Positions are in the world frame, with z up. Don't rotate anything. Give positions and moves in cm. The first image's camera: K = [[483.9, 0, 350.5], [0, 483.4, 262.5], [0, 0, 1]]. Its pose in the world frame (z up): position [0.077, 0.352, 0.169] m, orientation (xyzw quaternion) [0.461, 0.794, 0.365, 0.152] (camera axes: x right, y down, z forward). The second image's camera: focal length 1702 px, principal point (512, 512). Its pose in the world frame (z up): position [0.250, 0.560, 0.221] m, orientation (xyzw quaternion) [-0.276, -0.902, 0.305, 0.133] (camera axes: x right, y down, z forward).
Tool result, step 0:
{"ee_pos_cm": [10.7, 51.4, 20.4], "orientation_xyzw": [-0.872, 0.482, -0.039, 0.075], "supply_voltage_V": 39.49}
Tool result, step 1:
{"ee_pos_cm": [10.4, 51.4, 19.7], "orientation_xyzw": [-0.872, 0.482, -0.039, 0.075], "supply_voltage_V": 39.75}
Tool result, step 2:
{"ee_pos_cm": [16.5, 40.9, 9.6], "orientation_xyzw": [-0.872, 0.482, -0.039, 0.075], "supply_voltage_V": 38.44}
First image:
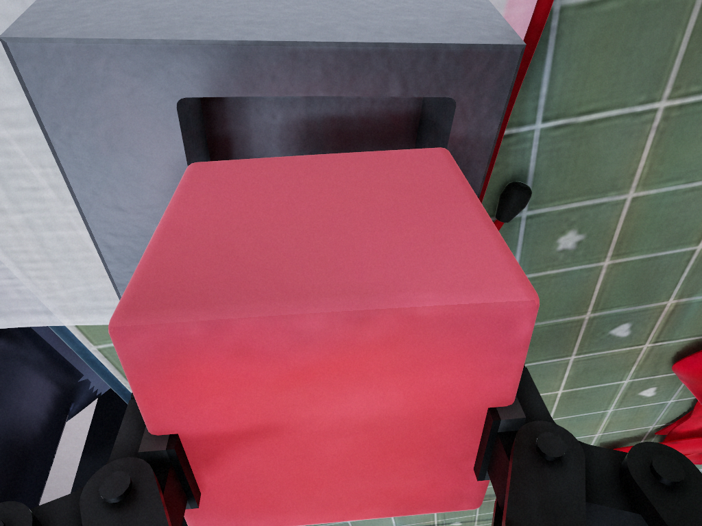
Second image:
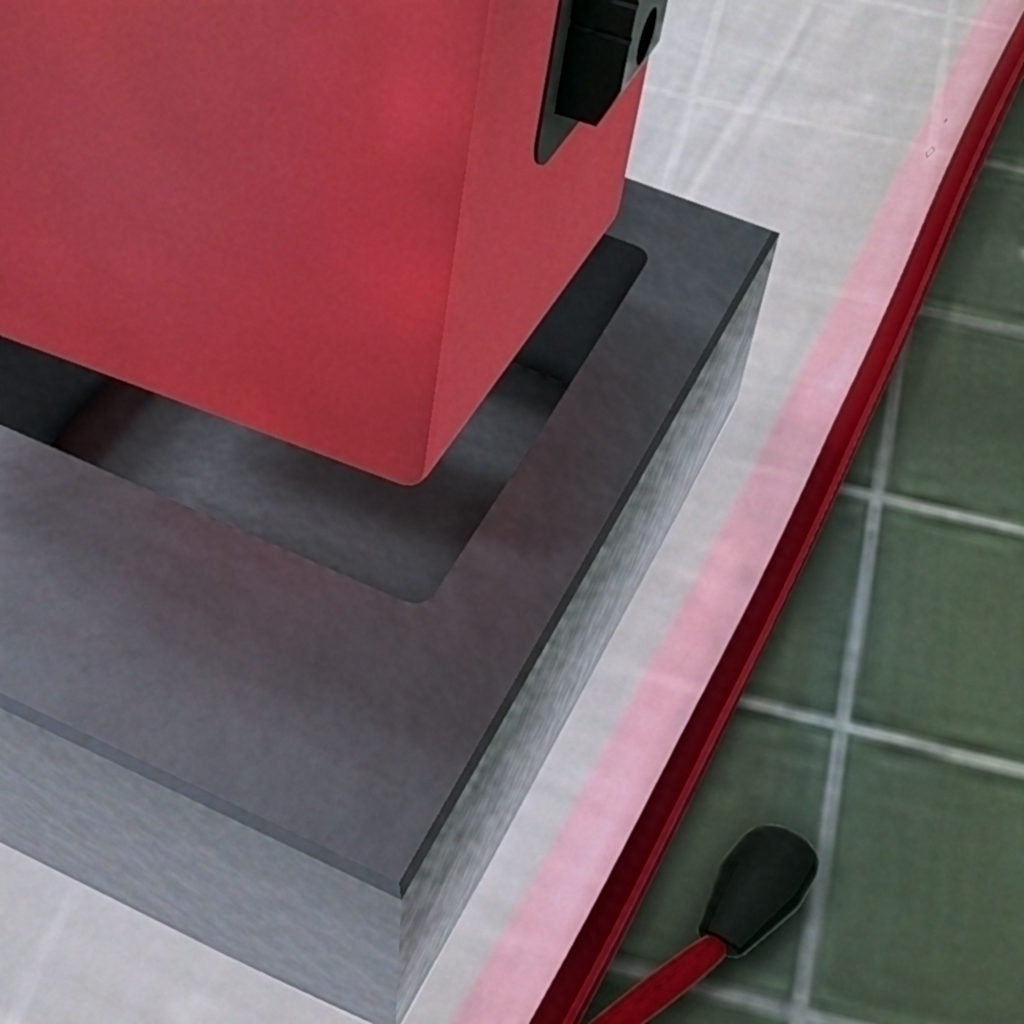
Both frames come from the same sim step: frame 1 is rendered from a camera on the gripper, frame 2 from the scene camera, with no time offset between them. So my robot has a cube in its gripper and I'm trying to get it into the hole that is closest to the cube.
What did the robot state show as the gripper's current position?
[16.5, 40.9, 9.6]

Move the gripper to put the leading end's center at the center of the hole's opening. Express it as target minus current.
[-0.6, -0.4, -1.7]

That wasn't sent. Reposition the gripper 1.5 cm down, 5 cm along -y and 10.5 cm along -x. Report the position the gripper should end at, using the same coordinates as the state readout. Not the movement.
[6.0, 35.9, 8.1]
